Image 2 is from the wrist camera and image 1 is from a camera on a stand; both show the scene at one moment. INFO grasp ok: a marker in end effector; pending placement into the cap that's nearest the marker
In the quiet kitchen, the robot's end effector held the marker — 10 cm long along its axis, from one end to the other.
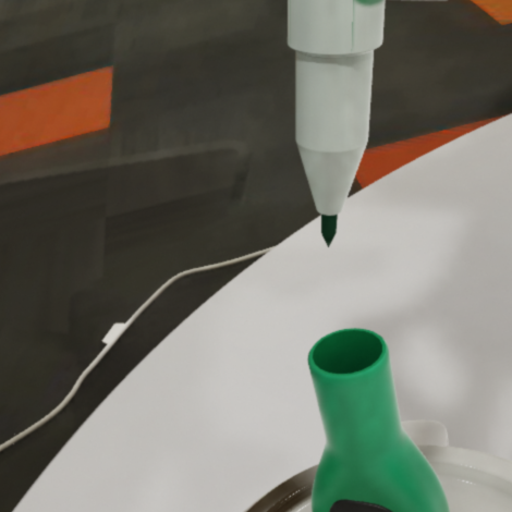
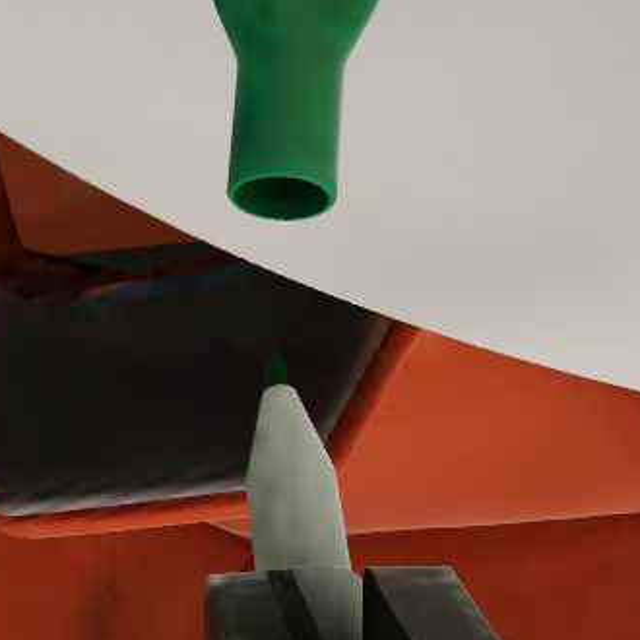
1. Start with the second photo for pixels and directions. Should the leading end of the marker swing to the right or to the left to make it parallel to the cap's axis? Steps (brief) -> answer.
Leading end at (272,345)
20 mm back along its center line: (298,537)
If it were straight, that would be at (257,545)
The difference has a component of 39.6 px to the right
At about 11.07 px/mm, that's 39.6 / 11.07 = 3.6 mm
Its back end leans asin(3.6 / 20) = 10° that way, so its leading end points to the left
So: Right
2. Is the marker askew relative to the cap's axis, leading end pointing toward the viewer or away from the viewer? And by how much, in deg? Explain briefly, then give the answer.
If it were straight, the marker would be seen about 68° from end-on
It's seen about 62° from end-on
Its back end leans 68 - 62 = 6° toward the viewer, so its leading end points away from the viewer
So: 6° away
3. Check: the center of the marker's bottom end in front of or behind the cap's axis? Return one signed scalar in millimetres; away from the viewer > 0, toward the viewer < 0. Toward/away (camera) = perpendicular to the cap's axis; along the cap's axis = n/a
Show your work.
The second photo: leading end at (272,345), cap at (281,198)
The first photo: leading end at (328,247), cap at (347,351)
Let g be the gap along the axis, d the offset away from the second photo's camera, and s the offset to the right in the second photo
s ≈ 0.1 mm
In the second photo it looks 14.1 mm out along the axis: 0.89 g + 0.45 d = 14.1
In the first photo it looks 13.0 mm out along the axis: 0.8 g - 0.58 d - 0.16 s = 13.0
Solving: g = 16.0 mm, d = -0.3 mm
So: -0.3
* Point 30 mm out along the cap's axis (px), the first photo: (306,147)
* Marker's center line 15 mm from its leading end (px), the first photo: (332,130)
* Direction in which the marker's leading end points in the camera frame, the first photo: [0.04, 0.86, 0.51]
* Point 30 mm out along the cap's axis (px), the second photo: (261,485)
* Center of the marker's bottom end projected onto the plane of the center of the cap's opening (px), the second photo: (282,196)
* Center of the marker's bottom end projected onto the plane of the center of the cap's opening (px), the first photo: (348,349)
